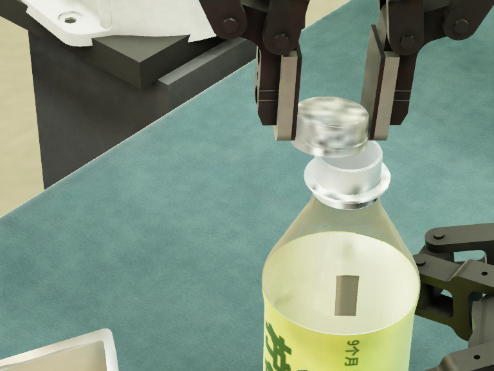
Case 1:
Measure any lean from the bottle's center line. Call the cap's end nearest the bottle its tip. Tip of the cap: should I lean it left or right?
Right.

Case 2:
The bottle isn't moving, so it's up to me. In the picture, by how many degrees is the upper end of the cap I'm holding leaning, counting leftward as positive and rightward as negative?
-2°

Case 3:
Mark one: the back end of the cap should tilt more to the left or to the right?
left

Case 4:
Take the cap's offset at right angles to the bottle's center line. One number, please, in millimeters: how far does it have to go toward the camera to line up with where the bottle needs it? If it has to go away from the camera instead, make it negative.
-1 mm

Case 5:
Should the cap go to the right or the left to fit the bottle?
It should go to the right.

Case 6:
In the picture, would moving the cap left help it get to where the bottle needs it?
No

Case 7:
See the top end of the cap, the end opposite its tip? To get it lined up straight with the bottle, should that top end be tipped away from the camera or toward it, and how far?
Toward the camera, 10 degrees.
